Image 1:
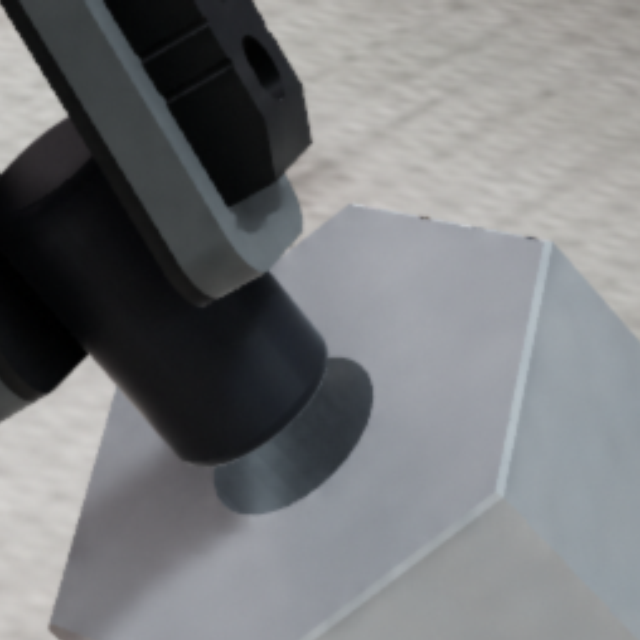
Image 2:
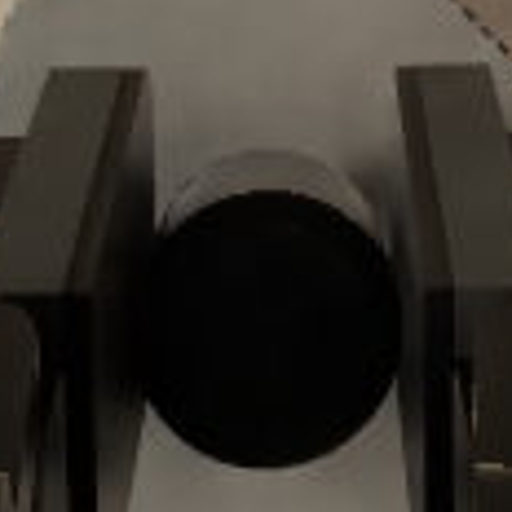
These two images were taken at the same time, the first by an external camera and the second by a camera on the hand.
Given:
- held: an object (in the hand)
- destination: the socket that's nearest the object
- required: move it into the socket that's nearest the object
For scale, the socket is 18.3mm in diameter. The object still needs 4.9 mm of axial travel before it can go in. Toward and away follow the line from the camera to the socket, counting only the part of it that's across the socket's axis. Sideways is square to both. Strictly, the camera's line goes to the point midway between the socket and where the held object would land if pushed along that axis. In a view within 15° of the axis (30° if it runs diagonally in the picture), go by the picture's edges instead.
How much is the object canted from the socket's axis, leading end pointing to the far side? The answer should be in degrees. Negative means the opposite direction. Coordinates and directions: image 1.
-9
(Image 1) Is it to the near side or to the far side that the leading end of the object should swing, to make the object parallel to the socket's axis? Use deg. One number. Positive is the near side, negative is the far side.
-9
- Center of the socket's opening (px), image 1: [292, 435]
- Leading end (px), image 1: [259, 407]
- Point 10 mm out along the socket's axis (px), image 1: [229, 371]
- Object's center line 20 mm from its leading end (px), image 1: [129, 253]
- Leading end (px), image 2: [269, 262]
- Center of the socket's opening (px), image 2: [265, 266]
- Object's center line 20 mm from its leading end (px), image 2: [268, 303]
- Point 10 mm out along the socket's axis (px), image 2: [264, 261]
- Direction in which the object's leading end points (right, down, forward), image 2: [-0.04, 0.12, 0.99]
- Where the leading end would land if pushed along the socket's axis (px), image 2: [270, 264]
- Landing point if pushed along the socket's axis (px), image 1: [289, 438]
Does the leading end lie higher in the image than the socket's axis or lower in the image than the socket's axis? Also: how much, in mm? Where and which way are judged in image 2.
0 mm
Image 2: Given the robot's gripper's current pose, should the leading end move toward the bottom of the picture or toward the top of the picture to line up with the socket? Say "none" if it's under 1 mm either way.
none
